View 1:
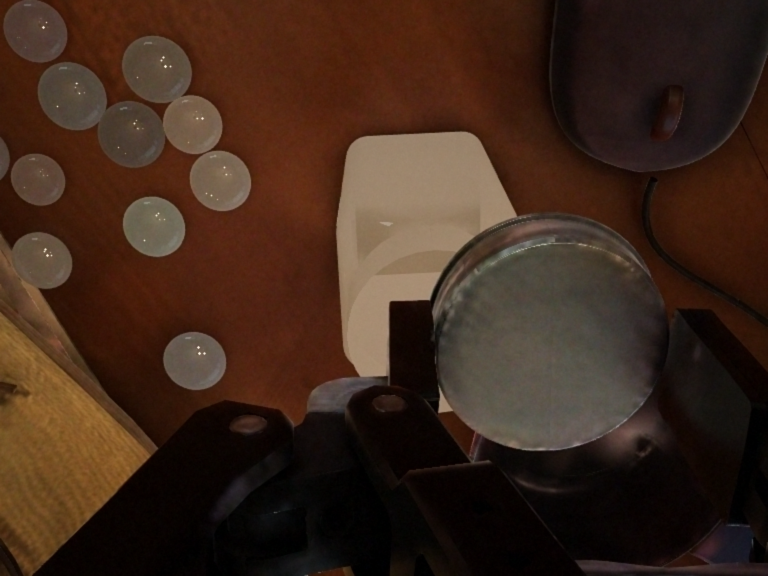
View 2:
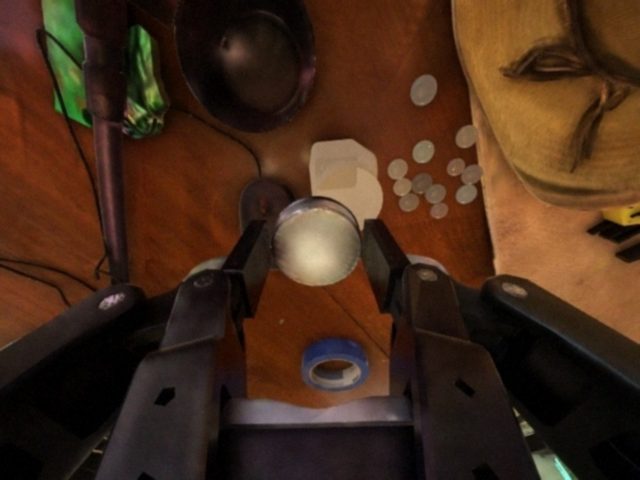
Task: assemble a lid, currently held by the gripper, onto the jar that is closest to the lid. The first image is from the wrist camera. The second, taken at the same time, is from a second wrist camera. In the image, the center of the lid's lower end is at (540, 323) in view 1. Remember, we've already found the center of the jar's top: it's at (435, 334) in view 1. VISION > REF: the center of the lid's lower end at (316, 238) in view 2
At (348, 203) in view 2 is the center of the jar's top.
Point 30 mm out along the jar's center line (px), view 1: (447, 406)
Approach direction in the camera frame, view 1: [-0.02, -0.39, 0.92]
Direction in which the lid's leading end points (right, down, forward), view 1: [-0.02, -0.40, 0.92]
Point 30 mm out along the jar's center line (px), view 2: (357, 226)
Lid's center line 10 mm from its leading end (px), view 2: (316, 248)
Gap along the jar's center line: 18.6 mm
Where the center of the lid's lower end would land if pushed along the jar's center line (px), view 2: (316, 222)
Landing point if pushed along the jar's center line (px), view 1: (524, 285)
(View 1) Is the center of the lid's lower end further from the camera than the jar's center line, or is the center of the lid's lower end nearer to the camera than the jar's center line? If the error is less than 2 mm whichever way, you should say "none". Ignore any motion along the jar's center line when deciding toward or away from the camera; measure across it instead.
Nearer
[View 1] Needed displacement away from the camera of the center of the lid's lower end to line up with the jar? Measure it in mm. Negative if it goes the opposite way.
5.6
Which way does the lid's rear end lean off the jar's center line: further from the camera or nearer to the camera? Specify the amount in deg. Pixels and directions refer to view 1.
0.6° further
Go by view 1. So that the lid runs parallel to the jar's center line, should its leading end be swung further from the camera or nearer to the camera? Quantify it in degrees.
0.6° further
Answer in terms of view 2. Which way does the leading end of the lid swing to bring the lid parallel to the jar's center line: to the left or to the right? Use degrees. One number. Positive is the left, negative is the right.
-0.1
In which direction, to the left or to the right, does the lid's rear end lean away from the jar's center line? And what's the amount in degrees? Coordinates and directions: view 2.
0.1° right
